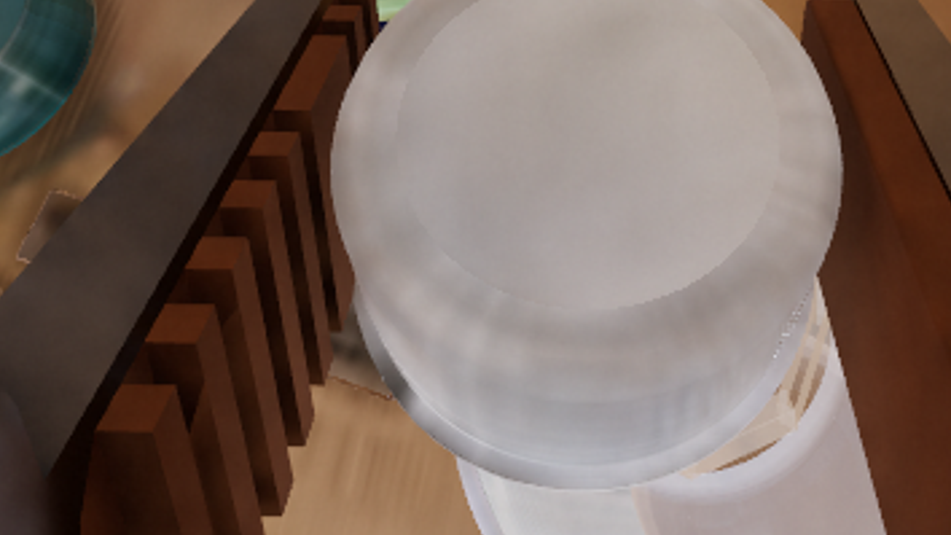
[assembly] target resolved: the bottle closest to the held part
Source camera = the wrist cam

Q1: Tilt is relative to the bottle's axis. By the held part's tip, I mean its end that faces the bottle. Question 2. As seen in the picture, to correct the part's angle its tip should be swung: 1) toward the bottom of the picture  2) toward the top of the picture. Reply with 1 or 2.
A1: 2
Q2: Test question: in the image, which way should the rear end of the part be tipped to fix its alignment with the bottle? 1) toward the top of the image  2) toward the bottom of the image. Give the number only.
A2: 2
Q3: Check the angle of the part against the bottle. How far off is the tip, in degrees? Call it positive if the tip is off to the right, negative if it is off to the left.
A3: -12°
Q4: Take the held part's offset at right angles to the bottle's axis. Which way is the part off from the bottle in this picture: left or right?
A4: left
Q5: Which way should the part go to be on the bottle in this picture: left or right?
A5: right
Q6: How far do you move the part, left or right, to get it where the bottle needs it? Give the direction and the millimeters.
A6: 4 mm right
